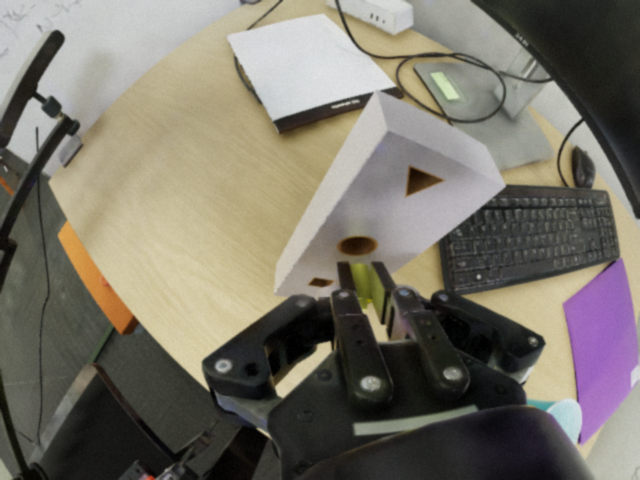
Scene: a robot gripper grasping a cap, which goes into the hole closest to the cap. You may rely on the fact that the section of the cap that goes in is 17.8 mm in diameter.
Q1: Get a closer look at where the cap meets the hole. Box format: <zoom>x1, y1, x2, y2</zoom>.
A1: <zoom>290, 220, 390, 320</zoom>
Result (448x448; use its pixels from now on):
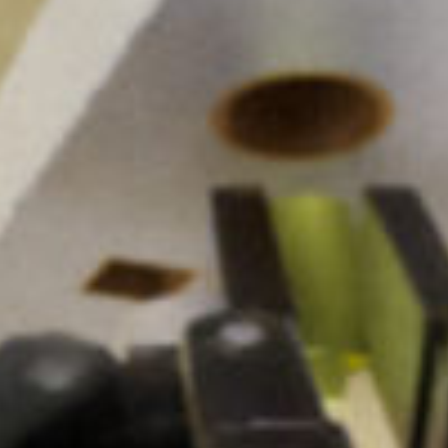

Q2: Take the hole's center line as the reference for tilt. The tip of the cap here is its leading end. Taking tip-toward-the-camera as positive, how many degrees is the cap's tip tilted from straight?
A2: 5 degrees

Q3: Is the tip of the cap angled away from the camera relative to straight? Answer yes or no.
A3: no

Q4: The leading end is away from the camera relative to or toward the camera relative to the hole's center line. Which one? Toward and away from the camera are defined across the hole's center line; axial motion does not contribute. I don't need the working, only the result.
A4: away

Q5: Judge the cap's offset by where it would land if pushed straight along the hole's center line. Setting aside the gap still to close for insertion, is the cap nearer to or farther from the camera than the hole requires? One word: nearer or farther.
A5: farther

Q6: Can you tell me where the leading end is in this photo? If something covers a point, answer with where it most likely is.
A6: (302, 213)

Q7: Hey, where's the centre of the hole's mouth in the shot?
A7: (302, 118)

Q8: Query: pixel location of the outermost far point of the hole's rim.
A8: (304, 156)

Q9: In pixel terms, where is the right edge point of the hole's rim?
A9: (383, 113)

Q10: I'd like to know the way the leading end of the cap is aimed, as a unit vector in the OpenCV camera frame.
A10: [-0.01, -0.89, 0.45]

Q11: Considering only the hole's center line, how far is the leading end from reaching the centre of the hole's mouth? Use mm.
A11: 7 mm

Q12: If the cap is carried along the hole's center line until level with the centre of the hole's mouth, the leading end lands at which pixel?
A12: (300, 170)

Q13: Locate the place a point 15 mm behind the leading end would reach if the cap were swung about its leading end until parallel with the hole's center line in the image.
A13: (307, 312)
